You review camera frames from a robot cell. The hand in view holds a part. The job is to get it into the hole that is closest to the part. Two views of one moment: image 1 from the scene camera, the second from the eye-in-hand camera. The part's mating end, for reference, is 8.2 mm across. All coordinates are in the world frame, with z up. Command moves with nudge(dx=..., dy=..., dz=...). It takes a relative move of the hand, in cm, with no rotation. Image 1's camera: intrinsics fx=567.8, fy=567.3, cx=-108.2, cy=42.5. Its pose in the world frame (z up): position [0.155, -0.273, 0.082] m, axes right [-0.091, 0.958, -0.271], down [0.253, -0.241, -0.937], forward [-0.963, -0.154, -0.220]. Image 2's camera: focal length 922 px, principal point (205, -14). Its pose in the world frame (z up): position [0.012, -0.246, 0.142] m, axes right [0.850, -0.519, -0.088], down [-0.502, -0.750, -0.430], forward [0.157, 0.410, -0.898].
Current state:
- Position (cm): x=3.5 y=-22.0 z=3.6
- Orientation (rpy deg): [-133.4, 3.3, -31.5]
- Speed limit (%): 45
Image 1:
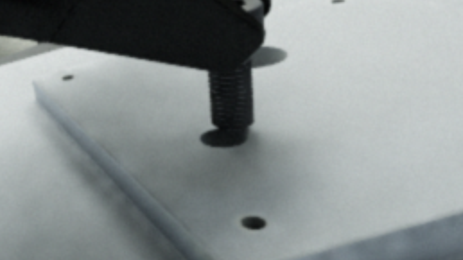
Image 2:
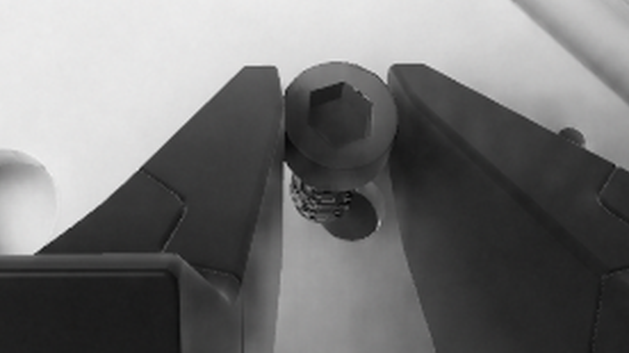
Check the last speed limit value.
45%

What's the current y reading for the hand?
-22.0

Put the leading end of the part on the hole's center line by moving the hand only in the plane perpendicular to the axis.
nudge(dx=0.3, dy=-0.3, dz=0.0)
